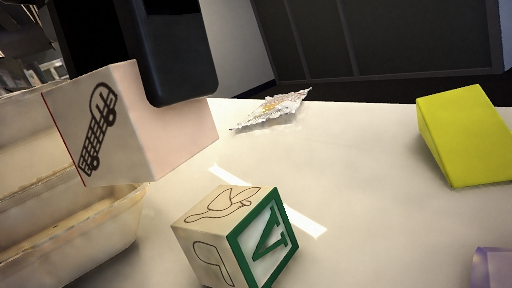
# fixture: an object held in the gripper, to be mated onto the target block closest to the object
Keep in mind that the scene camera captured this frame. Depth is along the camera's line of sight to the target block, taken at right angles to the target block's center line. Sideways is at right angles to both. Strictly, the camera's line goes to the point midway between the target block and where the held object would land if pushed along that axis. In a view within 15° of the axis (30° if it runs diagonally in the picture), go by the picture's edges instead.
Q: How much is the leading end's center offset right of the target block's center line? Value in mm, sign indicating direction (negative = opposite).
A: -14.2

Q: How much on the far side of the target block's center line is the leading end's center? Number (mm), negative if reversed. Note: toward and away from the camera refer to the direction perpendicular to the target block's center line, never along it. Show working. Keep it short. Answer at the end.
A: Leading end at (155, 162), target block at (222, 205)
Gap along the axis ≈ 28.8 mm
Pushed straight on, it lands at (192, 238)
Its miss has a component of 15.6 px towards the camera
Scale that way ≈ 1.3 px/mm
Offset = 15.6 / 1.3 = 12.0 mm
=> -12.0

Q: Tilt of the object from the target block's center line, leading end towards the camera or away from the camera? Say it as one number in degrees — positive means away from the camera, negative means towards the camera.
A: -2

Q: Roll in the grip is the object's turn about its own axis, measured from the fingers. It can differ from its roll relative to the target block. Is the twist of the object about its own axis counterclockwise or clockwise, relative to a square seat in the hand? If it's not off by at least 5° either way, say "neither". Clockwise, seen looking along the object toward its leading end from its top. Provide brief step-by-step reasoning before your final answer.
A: Across its leading end, its midline runs from (117, 185) to (185, 144)
Square in the fingers, that would run from (113, 185) to (189, 143)
So it's rolled about 8° counterclockwise
=> counterclockwise

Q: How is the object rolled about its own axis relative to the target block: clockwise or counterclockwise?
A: counterclockwise

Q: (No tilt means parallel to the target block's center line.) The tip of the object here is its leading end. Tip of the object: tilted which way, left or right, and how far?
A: 3° to the left

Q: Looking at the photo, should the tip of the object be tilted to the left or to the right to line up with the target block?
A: To the right.
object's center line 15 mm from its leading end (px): (136, 116)
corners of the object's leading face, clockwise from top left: (85, 188), (154, 149), (220, 138), (157, 182)
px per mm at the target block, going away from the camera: 1.2
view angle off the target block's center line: 64°
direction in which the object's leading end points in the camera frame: [0.29, 0.92, 0.27]
